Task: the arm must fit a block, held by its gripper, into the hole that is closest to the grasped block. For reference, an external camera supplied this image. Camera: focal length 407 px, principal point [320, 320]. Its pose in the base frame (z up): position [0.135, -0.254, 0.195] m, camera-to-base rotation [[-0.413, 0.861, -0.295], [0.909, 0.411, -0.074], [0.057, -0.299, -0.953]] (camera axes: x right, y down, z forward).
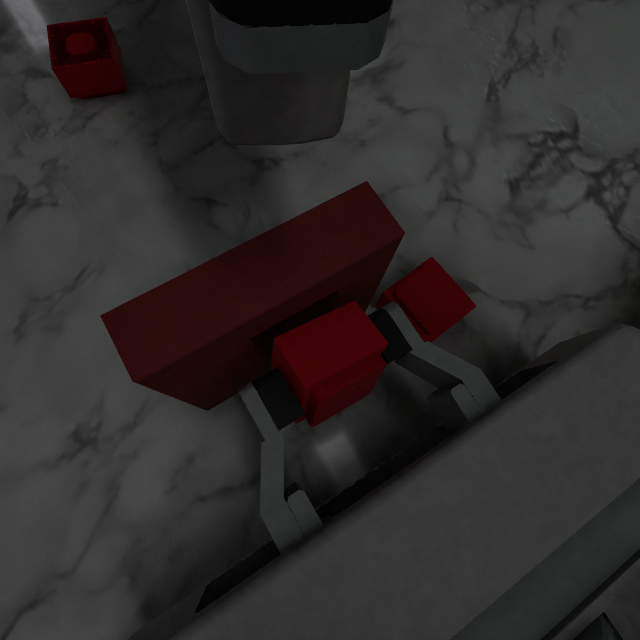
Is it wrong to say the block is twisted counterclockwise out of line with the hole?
Yes
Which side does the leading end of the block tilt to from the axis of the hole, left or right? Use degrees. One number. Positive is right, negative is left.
-3
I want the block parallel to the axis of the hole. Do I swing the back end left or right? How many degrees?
3 degrees left
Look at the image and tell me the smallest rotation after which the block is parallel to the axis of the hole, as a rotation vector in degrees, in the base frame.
[-9, 6, -1]
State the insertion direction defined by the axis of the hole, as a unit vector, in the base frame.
[-0.56, -0.83, 0.00]
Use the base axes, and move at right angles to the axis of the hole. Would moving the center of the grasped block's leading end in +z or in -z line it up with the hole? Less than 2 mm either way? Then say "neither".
neither
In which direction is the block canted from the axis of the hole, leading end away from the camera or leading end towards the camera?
away
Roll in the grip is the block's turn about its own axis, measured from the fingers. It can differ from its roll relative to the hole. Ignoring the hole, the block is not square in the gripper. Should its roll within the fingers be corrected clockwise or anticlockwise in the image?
Anticlockwise
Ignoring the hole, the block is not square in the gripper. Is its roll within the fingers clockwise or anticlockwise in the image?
Clockwise
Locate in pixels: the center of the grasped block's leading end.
[310, 342]
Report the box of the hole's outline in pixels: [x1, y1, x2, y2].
[251, 289, 339, 359]
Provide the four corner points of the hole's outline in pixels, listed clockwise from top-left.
[251, 338], [339, 289], [331, 318], [260, 359]
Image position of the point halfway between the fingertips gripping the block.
[315, 343]
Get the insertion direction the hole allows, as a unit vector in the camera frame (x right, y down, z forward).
[-0.52, -0.82, 0.23]
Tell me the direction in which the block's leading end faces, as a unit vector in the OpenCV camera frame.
[-0.54, -0.74, 0.40]
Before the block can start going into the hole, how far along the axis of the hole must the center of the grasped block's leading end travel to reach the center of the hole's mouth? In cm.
0.70 cm
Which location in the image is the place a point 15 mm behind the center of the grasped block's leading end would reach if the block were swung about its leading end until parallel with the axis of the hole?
[332, 378]
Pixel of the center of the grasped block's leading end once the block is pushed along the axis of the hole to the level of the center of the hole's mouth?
[300, 325]
